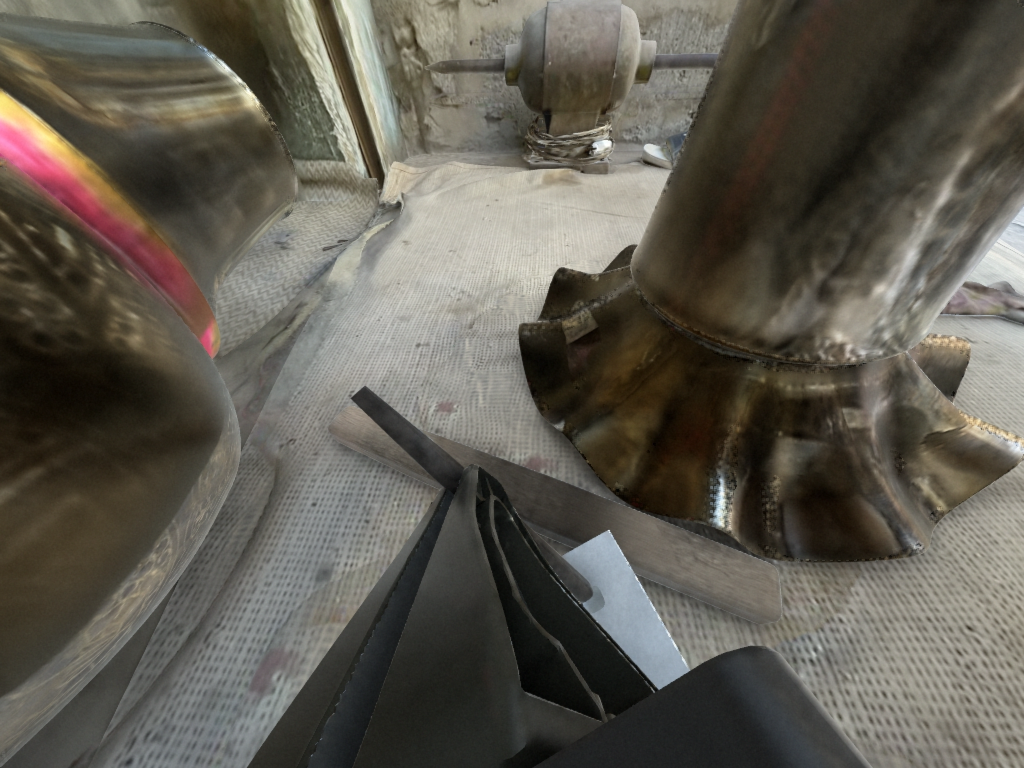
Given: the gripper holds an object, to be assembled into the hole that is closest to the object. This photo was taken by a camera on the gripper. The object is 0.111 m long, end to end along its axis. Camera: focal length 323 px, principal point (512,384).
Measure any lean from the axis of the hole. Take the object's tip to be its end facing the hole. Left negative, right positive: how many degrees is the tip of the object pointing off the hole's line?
12°
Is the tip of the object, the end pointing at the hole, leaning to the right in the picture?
Yes
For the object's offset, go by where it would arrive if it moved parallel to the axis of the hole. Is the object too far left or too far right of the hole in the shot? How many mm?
Left, 1.3 mm
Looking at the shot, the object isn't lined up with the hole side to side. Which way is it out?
Left
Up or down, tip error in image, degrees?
Down 8°
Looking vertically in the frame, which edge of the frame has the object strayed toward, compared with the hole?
The top edge
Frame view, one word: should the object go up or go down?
down
